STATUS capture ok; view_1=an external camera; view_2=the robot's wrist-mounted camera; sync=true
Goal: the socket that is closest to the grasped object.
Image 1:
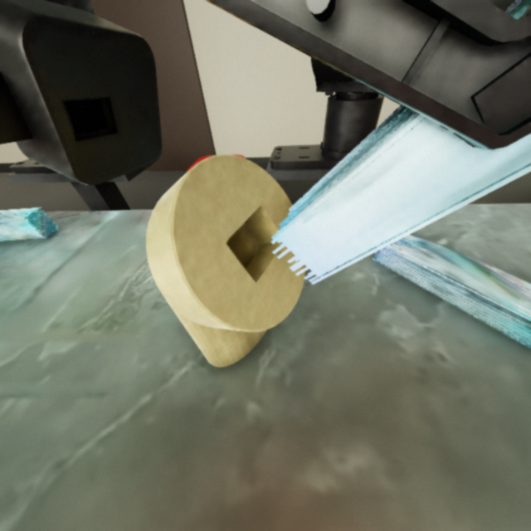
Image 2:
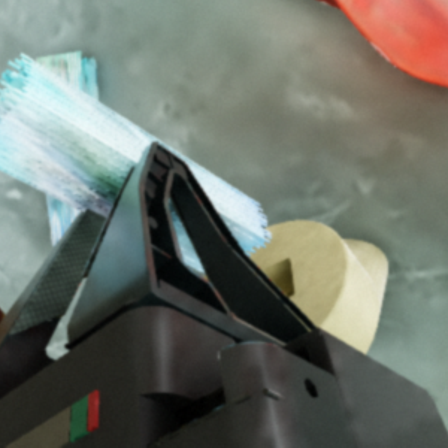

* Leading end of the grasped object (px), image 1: (297, 243)
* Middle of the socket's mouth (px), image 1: (259, 241)
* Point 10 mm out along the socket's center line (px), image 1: (278, 236)
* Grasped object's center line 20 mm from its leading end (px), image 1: (353, 202)
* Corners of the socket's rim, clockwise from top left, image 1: (261, 204), (284, 240), (256, 283), (224, 243)
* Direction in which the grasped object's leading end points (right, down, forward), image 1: [-0.59, 0.45, 0.67]
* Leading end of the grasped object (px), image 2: (241, 244)
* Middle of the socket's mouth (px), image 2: (259, 290)
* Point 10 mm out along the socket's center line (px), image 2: (243, 272)
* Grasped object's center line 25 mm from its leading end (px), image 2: (190, 215)
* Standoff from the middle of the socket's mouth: 19.8 mm
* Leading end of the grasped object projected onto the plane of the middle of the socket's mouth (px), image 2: (272, 280)
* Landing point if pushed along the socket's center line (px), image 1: (255, 253)
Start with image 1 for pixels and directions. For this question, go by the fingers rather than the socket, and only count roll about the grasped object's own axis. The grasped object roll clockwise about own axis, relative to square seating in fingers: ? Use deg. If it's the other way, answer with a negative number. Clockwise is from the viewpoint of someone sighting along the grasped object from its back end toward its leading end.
0.1
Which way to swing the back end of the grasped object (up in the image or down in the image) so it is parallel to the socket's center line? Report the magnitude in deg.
19.5° down
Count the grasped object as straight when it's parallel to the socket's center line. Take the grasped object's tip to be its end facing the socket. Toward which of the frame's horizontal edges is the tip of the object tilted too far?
Toward the bottom edge
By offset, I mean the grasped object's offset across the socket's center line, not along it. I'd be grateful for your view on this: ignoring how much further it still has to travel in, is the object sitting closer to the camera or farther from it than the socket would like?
closer
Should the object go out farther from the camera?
Yes
